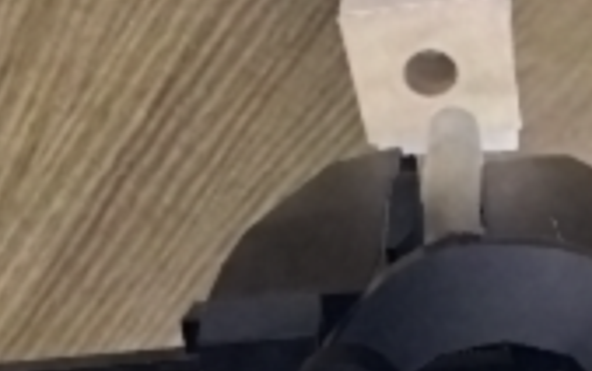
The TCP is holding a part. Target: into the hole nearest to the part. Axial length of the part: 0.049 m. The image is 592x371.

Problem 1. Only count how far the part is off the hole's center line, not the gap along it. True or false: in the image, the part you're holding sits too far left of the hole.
False
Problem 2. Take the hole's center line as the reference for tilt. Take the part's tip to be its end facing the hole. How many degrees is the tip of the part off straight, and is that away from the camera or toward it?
16°, away from the camera
